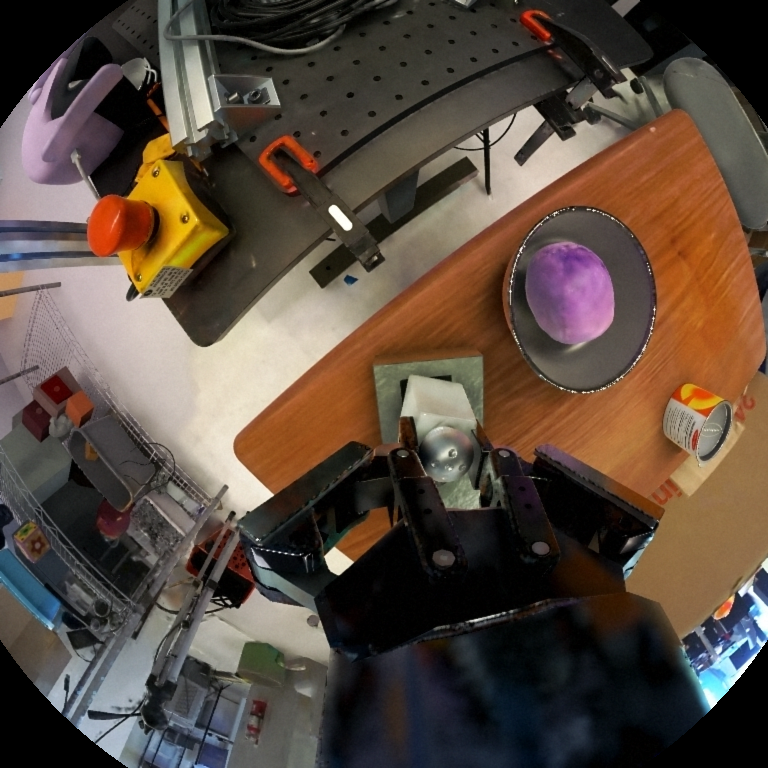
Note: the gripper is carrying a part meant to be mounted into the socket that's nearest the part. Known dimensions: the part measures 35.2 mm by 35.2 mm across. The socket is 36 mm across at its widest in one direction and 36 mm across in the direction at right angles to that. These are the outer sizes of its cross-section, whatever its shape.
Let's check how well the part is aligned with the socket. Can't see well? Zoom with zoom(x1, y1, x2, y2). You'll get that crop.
zoom(330, 290, 520, 480)
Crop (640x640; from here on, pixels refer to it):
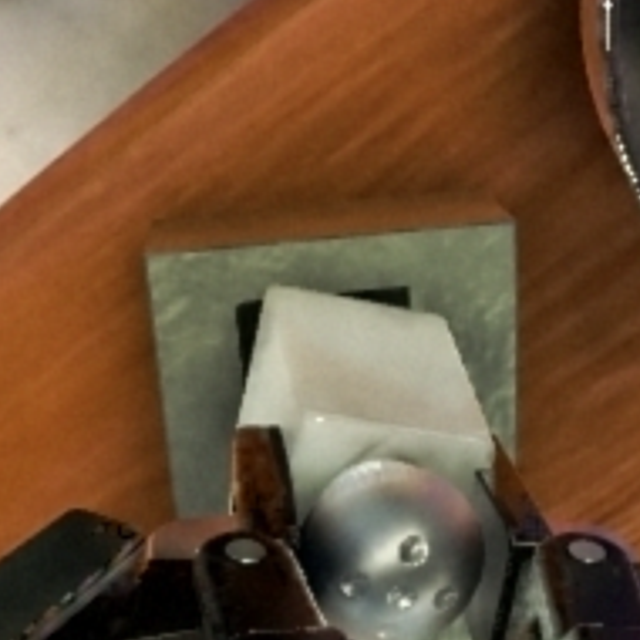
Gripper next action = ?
Turn the part 16 degrees counterclockwise, as seen from its rear end. Then slide it straight in.
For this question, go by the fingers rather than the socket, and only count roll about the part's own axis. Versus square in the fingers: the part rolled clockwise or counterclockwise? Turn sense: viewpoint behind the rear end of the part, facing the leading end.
clockwise
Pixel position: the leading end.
(338, 384)
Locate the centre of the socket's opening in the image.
(335, 382)
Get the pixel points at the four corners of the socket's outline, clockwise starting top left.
(234, 302), (423, 284), (428, 456), (250, 474)
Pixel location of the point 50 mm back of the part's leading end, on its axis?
(372, 498)
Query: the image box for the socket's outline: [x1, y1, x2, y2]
[234, 284, 428, 474]
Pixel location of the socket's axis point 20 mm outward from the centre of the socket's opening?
(347, 423)
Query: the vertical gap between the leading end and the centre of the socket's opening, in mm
0.7 mm
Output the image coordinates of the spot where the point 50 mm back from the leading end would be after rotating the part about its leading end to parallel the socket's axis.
(373, 506)
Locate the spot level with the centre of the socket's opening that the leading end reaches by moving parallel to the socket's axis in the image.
(337, 383)
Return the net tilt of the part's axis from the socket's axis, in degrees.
1 degree
